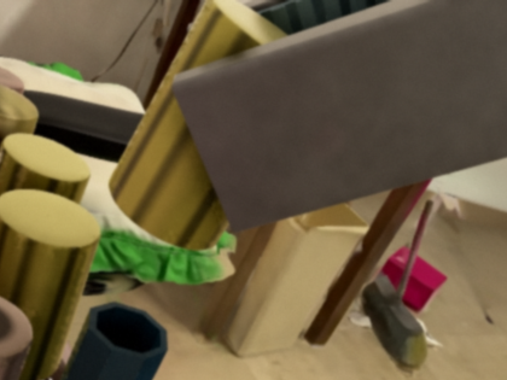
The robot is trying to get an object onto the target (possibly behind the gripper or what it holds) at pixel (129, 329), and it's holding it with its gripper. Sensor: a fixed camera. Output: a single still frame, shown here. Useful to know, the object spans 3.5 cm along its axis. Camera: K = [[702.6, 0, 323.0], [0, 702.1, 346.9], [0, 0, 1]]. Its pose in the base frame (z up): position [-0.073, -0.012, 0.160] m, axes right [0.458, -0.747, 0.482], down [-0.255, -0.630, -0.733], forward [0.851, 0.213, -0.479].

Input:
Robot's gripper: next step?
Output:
Swing the object's upper end 5 degrees to the left, pivoting on its leading end. Move the object 3 mm to the right and 2 mm toward the viewer. Then guide it straight on.

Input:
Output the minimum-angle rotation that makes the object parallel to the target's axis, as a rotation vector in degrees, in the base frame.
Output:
[-4, -3, 0]

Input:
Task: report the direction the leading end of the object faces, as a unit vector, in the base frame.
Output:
[-0.06, 0.08, -1.00]

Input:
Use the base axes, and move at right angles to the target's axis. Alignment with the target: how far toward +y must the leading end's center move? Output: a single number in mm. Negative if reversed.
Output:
-4

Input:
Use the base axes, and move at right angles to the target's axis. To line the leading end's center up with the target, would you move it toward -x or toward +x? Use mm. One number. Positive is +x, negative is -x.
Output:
0
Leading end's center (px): (164, 212)
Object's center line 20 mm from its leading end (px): (221, 116)
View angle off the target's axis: 55 degrees
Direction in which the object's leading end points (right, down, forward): [-0.56, 0.70, 0.45]
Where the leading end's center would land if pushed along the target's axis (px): (116, 317)
